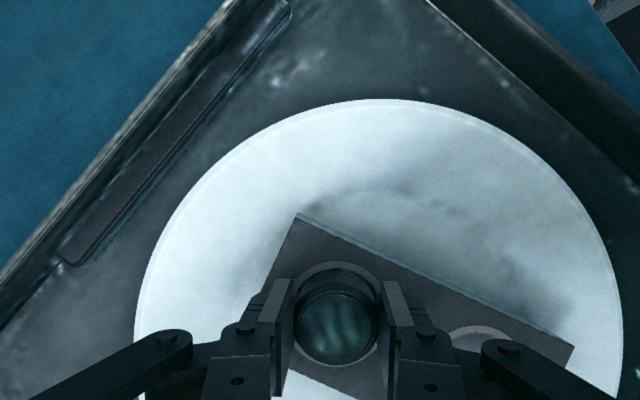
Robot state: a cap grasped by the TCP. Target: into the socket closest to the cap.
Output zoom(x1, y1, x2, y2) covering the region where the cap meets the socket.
zoom(220, 200, 390, 370)
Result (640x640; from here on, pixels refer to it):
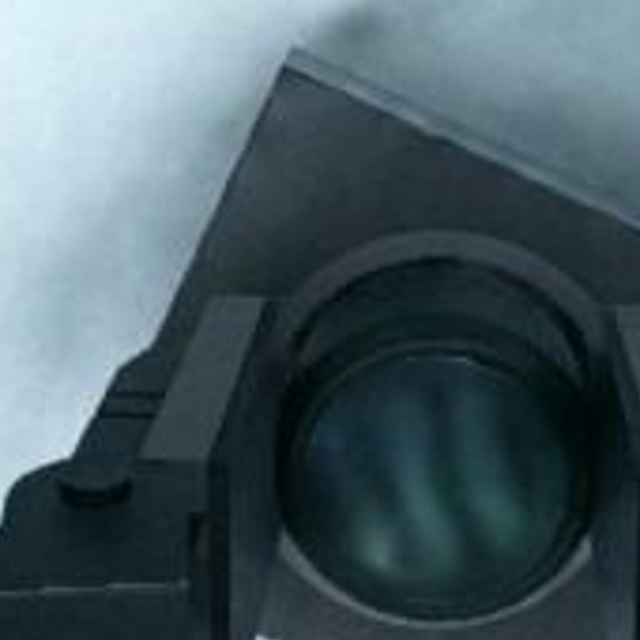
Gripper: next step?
Tilt the cap's rear end 6° to the right and 7° nearer to the camera, pivoting on its leading end. Shift the cap 3 mm further from the camera. Then push it straight in.
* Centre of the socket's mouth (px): [438, 429]
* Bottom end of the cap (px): [437, 407]
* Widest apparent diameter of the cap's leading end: 296 px
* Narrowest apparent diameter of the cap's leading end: 276 px
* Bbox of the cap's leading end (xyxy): [290, 265, 586, 544]
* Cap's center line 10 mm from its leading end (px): [435, 452]
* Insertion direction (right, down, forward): [-0.02, -0.03, 1.00]
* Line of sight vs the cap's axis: 24°
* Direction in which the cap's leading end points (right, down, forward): [0.05, -0.17, 0.98]
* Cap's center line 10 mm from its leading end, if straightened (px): [444, 437]
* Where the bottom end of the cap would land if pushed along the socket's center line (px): [435, 397]
